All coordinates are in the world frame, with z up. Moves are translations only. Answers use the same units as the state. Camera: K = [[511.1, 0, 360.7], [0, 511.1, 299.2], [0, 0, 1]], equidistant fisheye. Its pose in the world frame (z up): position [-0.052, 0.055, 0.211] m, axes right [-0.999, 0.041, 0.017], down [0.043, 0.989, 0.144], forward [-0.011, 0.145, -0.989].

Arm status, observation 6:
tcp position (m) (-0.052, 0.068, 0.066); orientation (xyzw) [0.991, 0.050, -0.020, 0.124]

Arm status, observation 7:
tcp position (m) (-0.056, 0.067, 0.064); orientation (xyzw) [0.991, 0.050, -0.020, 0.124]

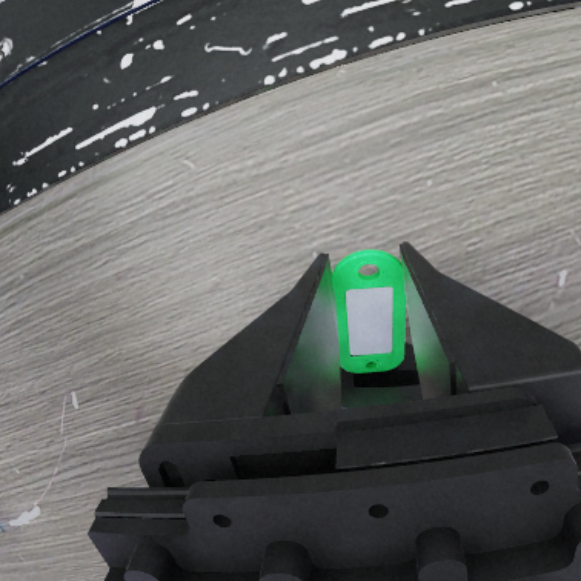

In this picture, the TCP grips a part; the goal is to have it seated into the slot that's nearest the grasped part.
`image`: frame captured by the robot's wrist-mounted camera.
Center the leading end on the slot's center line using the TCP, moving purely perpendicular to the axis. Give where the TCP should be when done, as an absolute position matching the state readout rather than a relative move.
(-0.063, 0.067, 0.064)
